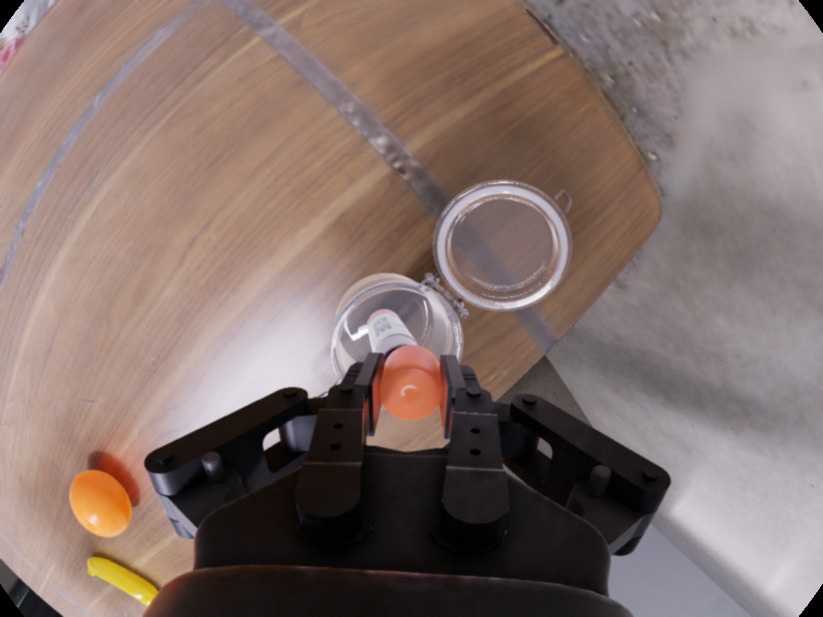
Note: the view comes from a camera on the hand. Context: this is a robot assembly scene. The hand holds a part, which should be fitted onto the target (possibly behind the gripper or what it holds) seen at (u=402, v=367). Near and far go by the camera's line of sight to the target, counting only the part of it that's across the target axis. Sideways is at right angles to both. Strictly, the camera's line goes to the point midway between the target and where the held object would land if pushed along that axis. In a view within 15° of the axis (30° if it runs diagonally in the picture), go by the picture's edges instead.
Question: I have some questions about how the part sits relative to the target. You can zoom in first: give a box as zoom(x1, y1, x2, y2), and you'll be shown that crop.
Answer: zoom(360, 310, 460, 410)
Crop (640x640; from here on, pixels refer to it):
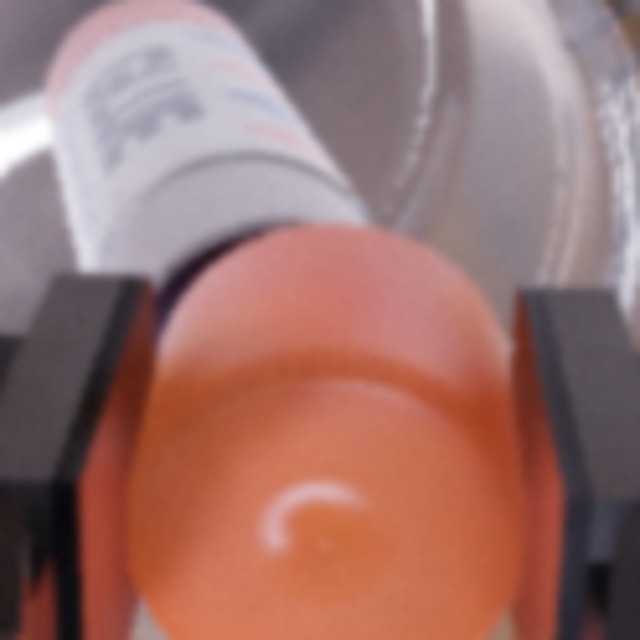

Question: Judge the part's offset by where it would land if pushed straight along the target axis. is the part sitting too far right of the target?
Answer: yes

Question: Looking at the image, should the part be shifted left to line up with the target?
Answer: Yes

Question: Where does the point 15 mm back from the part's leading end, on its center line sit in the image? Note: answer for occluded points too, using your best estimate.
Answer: [328, 478]

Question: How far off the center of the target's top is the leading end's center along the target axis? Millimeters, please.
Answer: 9.6 mm

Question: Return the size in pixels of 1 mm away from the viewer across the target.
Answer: 11.6

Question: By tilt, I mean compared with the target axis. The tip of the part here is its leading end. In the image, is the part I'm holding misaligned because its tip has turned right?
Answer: Yes

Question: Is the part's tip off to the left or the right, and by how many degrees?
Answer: The right, 12°

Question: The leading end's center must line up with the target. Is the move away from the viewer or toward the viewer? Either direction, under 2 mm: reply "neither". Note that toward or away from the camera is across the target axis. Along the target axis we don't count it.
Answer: neither

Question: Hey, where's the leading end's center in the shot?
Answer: [333, 390]

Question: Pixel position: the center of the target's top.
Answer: [275, 368]

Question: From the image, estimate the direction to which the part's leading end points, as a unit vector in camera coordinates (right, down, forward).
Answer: [0.02, -0.23, 0.97]

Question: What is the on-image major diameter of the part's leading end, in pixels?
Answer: 358

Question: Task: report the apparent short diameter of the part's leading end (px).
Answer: 324

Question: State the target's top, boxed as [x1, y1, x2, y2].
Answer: [119, 218, 429, 510]
